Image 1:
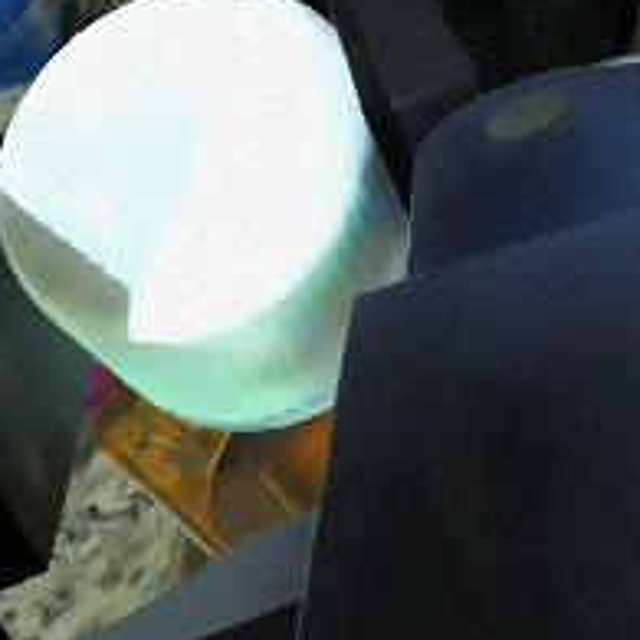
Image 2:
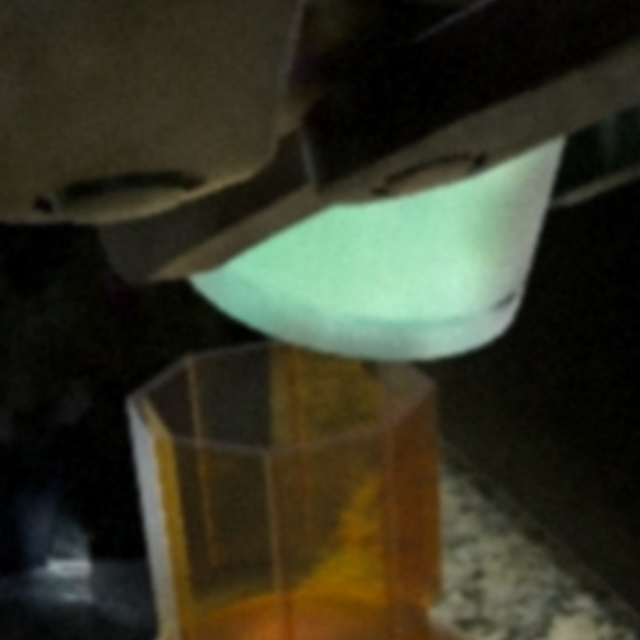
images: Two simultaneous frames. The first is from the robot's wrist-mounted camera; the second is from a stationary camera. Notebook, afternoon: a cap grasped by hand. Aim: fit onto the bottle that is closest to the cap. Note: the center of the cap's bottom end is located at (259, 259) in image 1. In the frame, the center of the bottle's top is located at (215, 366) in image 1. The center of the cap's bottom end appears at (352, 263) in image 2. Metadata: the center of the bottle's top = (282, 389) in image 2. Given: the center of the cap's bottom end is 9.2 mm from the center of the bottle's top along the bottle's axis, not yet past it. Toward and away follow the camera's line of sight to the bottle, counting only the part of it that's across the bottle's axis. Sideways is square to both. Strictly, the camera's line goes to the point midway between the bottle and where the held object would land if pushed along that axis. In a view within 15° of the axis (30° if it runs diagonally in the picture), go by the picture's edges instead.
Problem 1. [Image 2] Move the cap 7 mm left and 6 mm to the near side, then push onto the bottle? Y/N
No. Tilt the cap's top 13 degrees left and 12 degrees to the far side, pivoting on its bottom. Then make that move, and push it straight on.
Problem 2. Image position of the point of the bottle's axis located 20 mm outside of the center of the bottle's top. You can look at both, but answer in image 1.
(119, 247)
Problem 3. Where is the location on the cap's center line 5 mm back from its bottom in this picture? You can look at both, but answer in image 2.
(362, 214)
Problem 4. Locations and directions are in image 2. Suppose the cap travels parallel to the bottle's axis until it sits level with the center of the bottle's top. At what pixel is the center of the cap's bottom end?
(357, 359)
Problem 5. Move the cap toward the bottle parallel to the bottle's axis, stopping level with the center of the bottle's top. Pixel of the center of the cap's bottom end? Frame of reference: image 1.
(297, 313)
